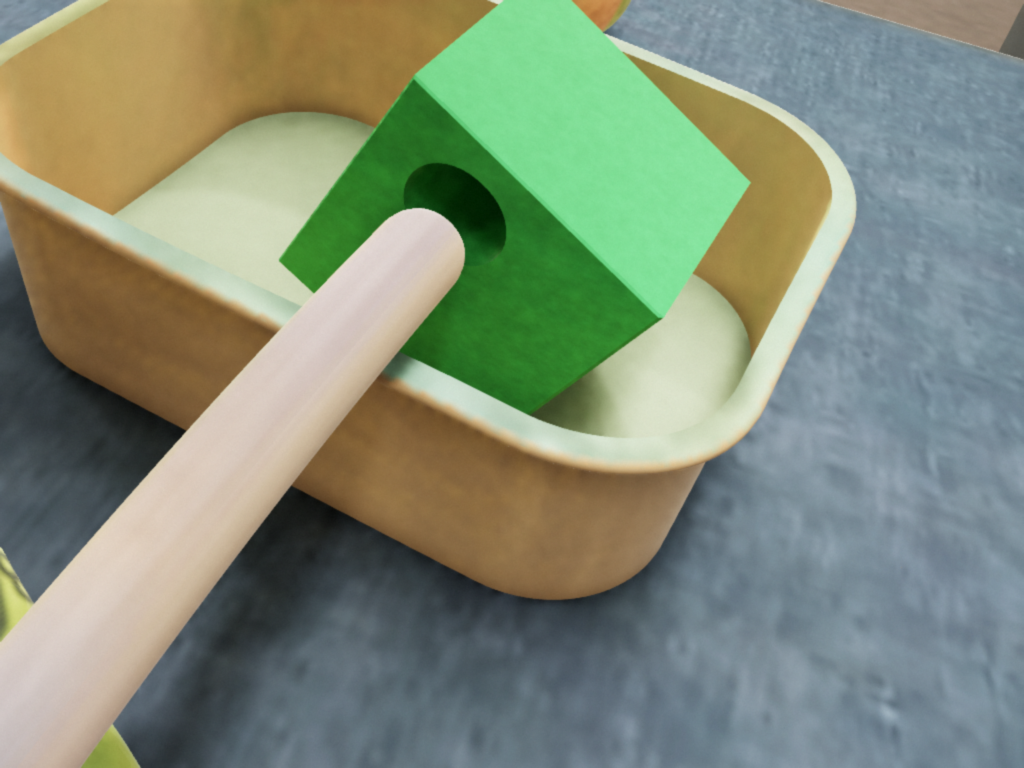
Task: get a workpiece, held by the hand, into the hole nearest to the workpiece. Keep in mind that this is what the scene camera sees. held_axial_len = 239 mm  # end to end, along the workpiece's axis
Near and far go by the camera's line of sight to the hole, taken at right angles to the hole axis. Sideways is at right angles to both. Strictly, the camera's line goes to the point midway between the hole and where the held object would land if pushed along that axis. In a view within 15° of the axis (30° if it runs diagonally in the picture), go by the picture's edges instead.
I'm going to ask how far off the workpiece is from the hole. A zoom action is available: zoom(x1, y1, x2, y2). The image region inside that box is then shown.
zoom(280, 90, 670, 480)
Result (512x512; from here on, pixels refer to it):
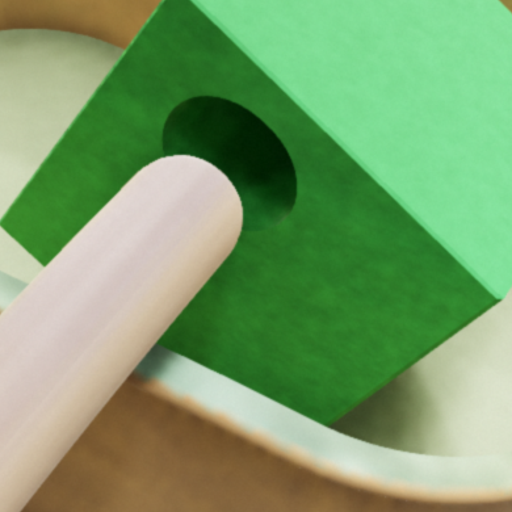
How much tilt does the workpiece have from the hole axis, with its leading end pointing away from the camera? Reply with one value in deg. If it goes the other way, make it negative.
3.8
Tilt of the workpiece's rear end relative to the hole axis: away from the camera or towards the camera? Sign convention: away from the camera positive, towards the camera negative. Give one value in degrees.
-3.8
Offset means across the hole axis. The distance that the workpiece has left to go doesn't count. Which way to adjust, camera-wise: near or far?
Far.
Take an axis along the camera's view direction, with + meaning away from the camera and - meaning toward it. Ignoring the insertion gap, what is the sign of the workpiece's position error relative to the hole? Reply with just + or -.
-
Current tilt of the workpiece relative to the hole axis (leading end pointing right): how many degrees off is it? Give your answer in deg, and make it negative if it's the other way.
-2.7
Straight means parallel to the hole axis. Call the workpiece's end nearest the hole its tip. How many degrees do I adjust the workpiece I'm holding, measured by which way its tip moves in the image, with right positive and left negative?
2.7°
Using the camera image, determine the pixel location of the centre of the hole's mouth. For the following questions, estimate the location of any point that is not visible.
(228, 165)
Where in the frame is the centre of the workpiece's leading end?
(200, 194)
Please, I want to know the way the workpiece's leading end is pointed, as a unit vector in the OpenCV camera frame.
[0.39, -0.61, 0.69]
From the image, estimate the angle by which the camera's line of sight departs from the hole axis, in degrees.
44.9°
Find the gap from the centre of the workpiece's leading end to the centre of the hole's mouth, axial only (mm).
11.6 mm
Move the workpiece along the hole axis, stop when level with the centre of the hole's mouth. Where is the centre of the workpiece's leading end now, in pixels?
(244, 148)
